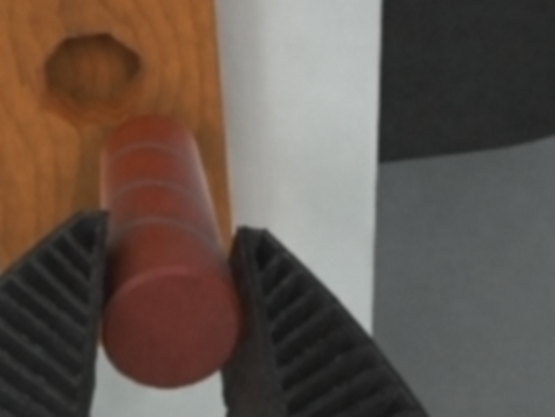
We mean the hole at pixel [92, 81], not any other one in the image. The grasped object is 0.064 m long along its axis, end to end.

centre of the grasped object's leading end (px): [149, 157]
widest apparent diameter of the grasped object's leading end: 97 px
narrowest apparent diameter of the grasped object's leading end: 88 px
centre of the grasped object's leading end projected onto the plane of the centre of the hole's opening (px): [145, 130]
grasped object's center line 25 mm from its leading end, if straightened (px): [158, 221]
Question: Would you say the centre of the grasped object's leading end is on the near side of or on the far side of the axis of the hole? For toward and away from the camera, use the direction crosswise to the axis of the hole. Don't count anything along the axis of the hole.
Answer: far side
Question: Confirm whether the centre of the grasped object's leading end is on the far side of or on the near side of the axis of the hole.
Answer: far side
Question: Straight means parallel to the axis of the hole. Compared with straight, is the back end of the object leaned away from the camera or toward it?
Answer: Toward the camera
